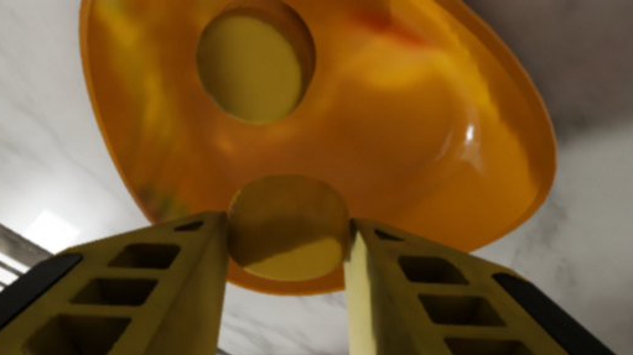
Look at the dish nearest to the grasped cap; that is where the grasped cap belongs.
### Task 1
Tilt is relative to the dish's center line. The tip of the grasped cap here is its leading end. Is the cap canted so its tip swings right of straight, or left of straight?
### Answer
Left
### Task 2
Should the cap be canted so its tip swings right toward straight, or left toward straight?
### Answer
Right
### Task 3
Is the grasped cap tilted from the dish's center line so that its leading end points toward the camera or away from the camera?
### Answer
Toward
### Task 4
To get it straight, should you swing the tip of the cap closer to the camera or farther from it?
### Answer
farther
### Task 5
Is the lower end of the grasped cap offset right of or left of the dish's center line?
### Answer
Right
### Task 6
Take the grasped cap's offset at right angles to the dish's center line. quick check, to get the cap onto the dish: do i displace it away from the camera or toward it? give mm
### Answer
toward the camera, 8 mm
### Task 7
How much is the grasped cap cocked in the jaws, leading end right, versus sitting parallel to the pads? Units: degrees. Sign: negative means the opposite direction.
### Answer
0
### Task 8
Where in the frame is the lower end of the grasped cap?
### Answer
x=289, y=214
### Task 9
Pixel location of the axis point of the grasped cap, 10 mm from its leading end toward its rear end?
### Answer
x=287, y=247
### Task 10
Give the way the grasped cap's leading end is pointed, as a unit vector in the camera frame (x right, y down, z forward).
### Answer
[0.04, -0.81, 0.59]
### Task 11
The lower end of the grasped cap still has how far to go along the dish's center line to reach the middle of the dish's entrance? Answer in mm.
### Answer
6 mm
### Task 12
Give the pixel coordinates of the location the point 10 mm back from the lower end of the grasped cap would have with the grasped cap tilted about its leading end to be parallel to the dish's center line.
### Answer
x=280, y=242
